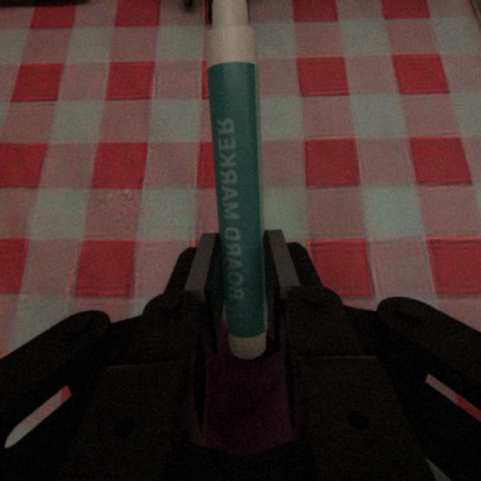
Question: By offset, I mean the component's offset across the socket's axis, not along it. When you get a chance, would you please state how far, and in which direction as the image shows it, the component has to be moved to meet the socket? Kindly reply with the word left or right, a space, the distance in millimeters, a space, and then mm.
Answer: right 2.7 mm
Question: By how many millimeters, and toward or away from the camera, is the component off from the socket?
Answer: 4.9 mm toward the camera.
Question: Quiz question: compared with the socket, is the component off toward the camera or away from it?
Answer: Toward it
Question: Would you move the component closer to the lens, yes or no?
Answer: No
